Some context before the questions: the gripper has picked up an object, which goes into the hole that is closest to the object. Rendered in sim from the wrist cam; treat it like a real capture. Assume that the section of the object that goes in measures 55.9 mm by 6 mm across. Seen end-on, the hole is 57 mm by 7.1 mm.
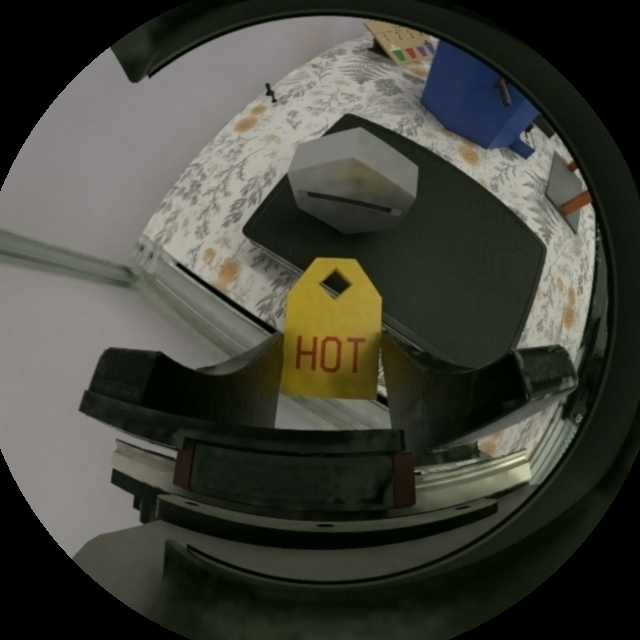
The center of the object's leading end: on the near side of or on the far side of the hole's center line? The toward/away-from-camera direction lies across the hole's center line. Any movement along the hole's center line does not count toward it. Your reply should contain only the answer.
Far side
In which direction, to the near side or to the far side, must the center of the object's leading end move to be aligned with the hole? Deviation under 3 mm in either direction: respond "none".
Near side
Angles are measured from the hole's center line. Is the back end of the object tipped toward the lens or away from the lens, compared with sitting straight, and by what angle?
Toward the lens, 5°
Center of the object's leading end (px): [336, 259]
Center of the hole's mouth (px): [349, 201]
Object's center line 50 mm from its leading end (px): [332, 332]
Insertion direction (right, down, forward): [0.23, -0.97, 0.03]
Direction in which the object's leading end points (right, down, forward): [0.06, -0.99, 0.12]
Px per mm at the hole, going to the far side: 0.8
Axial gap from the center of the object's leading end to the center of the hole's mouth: 3.65 cm
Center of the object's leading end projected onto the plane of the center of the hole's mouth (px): [346, 214]
